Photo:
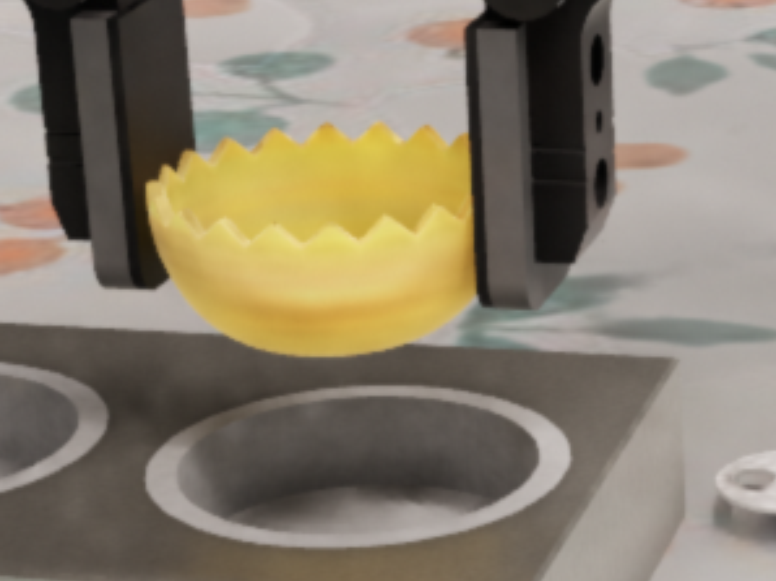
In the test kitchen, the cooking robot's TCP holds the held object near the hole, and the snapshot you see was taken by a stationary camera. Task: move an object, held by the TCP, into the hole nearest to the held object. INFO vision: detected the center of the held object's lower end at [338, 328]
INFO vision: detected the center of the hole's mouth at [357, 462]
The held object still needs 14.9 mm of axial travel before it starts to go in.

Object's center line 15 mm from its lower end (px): [331, 218]
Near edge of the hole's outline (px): [362, 534]
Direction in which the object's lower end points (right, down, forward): [0.07, 0.95, 0.29]
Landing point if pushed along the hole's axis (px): [345, 434]
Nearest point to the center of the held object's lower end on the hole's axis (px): [350, 353]

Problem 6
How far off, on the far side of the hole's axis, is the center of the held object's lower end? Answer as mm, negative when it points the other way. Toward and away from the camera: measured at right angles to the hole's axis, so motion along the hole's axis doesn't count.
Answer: 9.8

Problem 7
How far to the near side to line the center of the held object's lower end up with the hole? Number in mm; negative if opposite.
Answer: 9.8

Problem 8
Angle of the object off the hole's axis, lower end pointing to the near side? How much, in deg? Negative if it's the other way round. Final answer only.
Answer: 1

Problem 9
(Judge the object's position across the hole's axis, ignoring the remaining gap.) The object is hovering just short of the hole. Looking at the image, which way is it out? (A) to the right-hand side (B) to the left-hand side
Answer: B

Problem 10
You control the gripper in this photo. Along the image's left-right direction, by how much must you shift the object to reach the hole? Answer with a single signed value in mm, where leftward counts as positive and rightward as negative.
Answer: -1.3 mm
